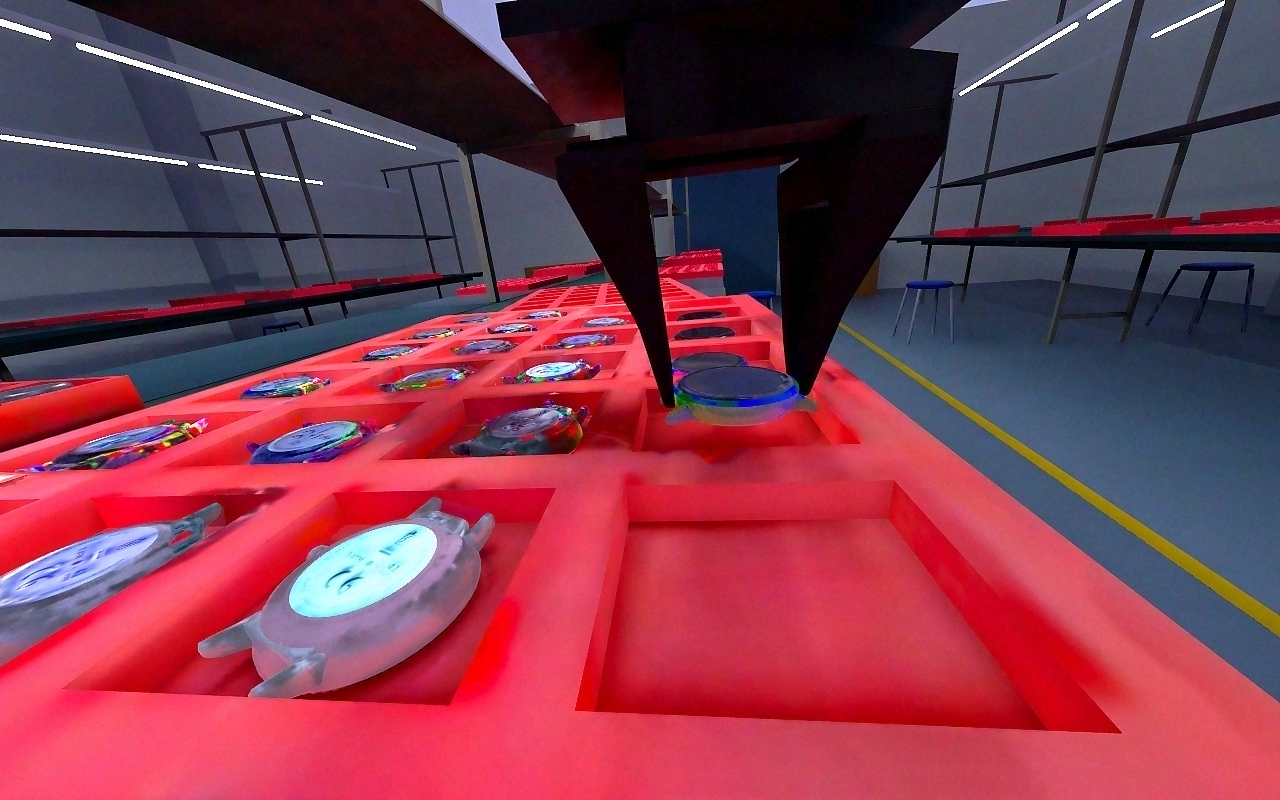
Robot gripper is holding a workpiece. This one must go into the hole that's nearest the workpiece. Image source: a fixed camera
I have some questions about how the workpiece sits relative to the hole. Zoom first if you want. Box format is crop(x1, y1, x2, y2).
crop(500, 260, 990, 750)
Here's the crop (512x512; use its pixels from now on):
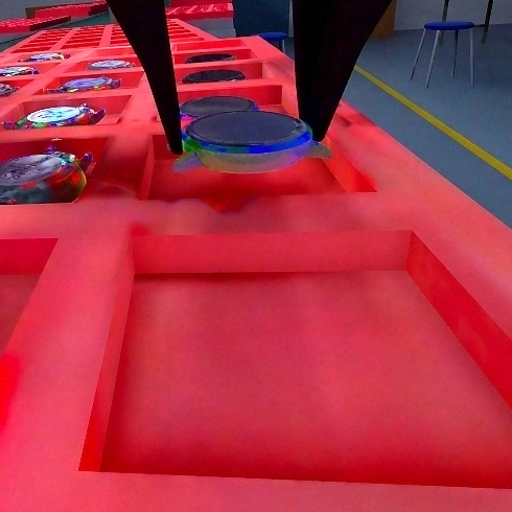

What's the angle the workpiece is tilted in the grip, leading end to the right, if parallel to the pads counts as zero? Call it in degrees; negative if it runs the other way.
-2

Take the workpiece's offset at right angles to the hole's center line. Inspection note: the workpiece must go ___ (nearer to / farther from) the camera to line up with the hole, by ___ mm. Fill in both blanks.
Farther from, 3 mm

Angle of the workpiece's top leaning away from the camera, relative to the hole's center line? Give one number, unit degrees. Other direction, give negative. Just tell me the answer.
+1

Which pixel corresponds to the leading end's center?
(244,156)

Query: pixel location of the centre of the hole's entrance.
(241,158)

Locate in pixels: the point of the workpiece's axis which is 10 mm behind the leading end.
(243,128)

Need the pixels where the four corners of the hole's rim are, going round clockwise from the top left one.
(151,135), (318,126), (378,192), (136,200)

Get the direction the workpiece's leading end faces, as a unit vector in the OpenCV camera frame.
[0.08, 0.94, 0.33]

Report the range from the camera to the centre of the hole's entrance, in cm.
15.5 cm

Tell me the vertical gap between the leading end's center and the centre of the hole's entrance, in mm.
2

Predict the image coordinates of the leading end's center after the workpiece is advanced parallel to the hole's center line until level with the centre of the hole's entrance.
(244,161)

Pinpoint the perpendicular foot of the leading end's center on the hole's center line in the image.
(241,153)

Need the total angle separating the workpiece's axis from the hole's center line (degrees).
1
